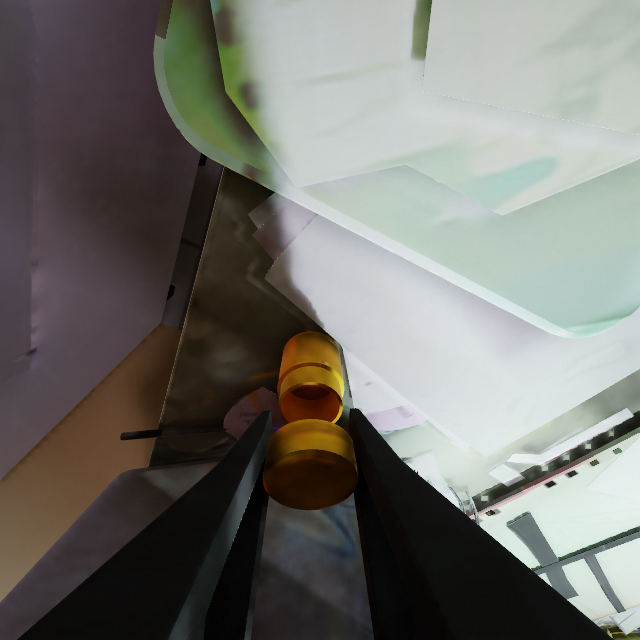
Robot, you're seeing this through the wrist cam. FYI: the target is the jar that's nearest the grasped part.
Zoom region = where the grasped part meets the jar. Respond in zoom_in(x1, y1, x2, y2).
zoom_in(250, 360, 410, 520)
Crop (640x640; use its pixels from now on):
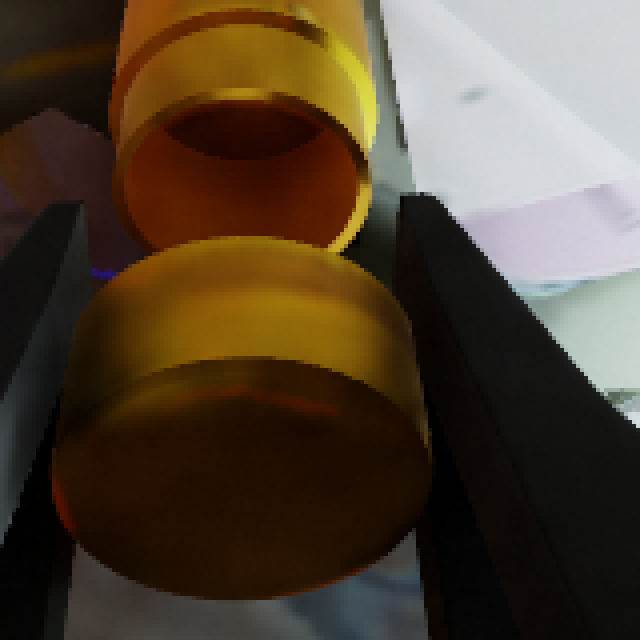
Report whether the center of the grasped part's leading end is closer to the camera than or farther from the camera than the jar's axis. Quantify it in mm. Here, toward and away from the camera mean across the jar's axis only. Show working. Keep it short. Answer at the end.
Leading end at (242, 364), jar at (242, 191)
Gap along the axis ≈ 17.4 mm
Pushed straight on, it lands at (244, 210)
Its miss has a component of 19.0 px farther from the camera
Scale that way ≈ 7.97 px/mm
Offset = 19.0 / 7.97 = 2.4 mm
Final answer: Farther, 2.4 mm
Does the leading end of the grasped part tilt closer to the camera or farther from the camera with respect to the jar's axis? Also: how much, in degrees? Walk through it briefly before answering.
If it were straight, the grasped part would be seen about 51° from end-on
It's seen about 51° from end-on
Its tail end leans 51 - 51 = 0°
Final answer: 0°
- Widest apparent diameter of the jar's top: 258 px
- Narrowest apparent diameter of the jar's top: 196 px
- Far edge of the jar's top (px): (240, 286)
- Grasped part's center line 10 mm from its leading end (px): (243, 478)
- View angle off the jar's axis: 43°
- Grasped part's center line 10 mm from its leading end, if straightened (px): (241, 477)
